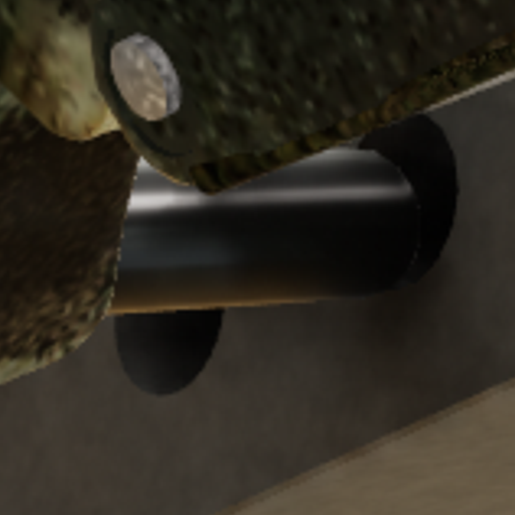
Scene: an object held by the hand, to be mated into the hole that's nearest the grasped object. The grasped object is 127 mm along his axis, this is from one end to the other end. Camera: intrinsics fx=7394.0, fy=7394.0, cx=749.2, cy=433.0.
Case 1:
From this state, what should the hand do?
Tilt the object's tail end 8° up in the image and 15° away from the camera, pivoting on its leading end. Shift the object 0.20 cm up in the image and 0.09 cm toward the camera. Then guide it straight in.
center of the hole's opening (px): [398, 200]
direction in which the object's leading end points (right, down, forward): [0.55, -0.05, 0.83]
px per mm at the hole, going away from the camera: 8.9
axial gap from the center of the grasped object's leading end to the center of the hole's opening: 0.11 cm
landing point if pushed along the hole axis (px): [384, 225]
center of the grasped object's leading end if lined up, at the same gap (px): [386, 197]
